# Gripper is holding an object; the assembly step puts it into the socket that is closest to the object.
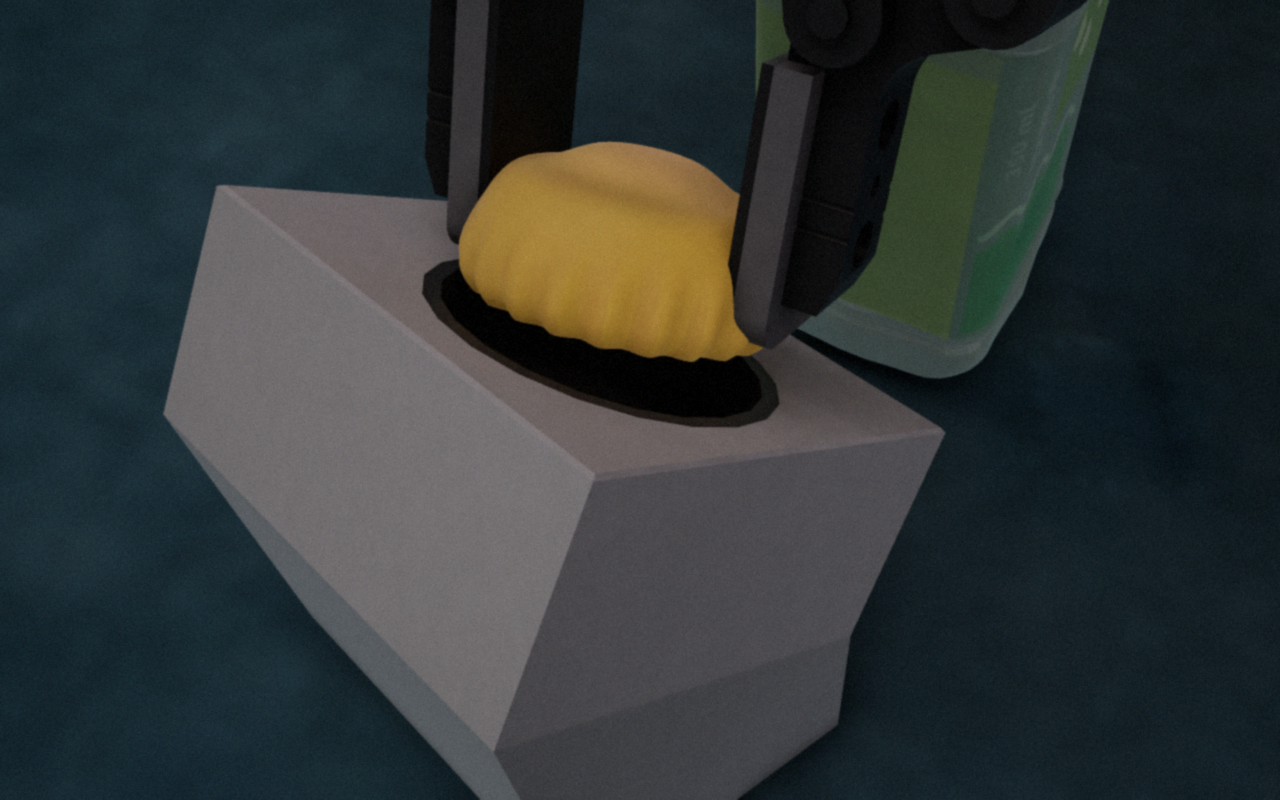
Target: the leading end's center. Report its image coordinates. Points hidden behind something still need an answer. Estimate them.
(616, 310)
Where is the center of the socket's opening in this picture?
(604, 335)
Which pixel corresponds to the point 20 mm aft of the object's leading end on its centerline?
(647, 172)
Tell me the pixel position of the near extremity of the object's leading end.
(600, 352)
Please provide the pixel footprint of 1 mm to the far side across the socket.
2.3
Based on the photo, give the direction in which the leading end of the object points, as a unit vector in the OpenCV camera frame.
[-0.21, 0.93, 0.31]
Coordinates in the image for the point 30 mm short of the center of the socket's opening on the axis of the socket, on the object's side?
(675, 135)
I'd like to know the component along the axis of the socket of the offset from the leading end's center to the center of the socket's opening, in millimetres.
3.5 mm
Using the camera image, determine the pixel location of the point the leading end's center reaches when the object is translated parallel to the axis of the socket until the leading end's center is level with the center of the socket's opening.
(608, 332)
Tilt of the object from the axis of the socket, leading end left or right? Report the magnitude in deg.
Right, 7°
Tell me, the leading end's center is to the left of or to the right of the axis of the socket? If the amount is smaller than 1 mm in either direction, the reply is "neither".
neither
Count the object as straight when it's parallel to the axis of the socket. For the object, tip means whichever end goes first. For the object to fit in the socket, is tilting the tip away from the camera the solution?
Yes
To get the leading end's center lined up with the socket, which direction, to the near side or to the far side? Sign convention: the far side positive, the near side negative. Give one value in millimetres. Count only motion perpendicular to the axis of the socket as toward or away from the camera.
-2.0
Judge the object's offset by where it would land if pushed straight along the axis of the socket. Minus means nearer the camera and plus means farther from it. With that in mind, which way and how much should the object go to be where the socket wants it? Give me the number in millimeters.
-2.0 mm
